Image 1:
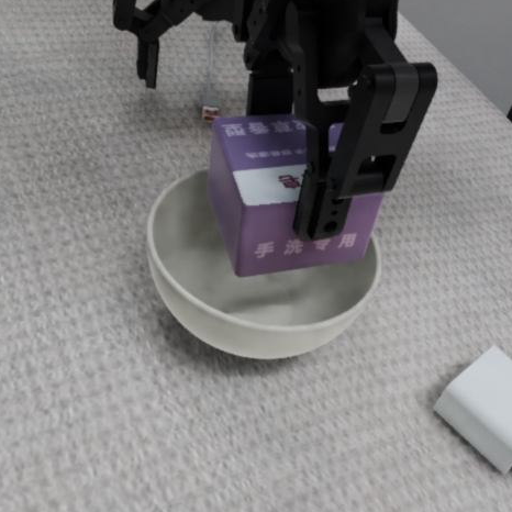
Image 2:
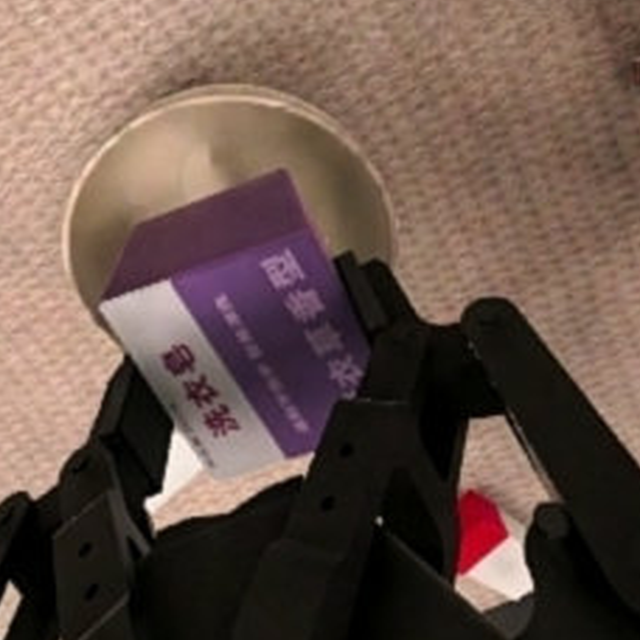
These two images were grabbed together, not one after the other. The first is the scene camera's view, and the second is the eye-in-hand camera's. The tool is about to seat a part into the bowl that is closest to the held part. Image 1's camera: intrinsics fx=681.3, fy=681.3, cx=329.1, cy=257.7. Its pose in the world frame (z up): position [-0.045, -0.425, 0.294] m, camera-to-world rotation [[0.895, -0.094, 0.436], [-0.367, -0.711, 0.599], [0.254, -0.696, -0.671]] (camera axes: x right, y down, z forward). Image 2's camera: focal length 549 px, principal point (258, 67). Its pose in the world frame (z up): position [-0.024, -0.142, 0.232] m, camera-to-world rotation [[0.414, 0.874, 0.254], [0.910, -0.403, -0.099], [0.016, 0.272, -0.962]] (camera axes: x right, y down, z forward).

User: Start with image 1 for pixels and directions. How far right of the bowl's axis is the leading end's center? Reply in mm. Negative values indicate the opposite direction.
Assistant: +6.3
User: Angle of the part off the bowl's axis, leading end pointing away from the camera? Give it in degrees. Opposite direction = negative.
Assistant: +2
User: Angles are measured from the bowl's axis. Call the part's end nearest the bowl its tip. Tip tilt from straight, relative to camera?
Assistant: 2° away from the camera.
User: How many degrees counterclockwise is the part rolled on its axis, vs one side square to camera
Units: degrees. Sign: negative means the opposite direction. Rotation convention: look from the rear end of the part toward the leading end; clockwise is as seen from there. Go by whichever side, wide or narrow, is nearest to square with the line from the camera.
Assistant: +32
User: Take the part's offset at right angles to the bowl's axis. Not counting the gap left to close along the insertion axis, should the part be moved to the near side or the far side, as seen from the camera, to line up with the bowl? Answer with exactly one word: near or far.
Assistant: near
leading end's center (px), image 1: (284, 227)
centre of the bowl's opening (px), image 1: (268, 236)
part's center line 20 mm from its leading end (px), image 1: (292, 199)
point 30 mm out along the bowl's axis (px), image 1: (281, 191)
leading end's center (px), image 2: (251, 273)
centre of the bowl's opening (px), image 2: (230, 253)
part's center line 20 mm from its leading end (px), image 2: (249, 312)
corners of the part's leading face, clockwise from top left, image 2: (130, 225), (281, 158), (366, 319), (223, 374)
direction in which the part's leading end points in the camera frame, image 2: [0.02, -0.27, 0.96]
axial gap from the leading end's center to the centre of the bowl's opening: 1.6 mm
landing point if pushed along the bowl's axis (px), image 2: (251, 270)
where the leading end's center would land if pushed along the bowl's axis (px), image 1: (283, 230)
